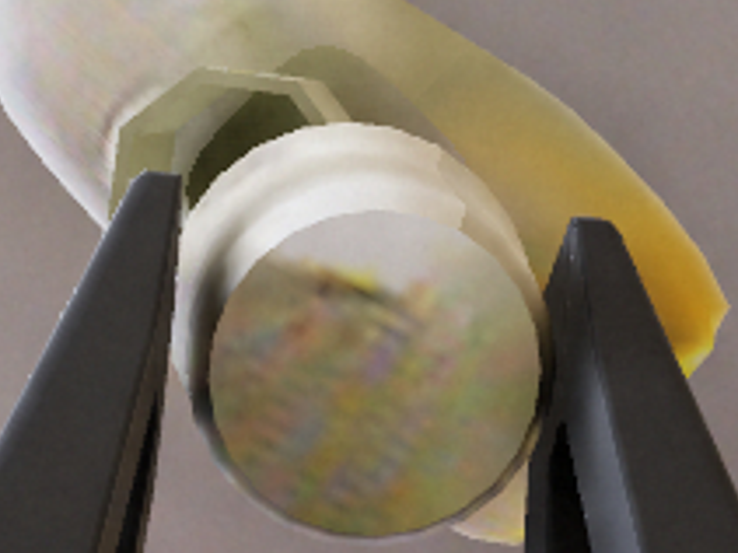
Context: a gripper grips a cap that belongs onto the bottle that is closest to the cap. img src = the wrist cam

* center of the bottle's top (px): x=231, y=194
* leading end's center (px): x=347, y=302
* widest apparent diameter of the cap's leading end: 360 px
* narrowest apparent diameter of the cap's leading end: 350 px
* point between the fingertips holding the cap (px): x=369, y=237
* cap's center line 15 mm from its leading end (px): x=362, y=339
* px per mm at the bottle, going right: 10.5
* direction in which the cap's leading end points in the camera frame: [-0.09, -0.15, 0.98]
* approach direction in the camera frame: [0.08, -0.08, 0.99]
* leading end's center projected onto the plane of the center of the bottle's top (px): x=367, y=277
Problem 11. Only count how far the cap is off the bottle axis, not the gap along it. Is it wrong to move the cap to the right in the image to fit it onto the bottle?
Yes
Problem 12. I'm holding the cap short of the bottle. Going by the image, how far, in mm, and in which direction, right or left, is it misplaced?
13 mm, right
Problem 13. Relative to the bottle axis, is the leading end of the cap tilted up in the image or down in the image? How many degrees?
4° up
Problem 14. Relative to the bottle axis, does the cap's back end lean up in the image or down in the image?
down
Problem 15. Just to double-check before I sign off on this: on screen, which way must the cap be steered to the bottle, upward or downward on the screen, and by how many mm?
Upward, 8 mm
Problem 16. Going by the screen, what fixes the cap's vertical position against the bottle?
Bring it higher
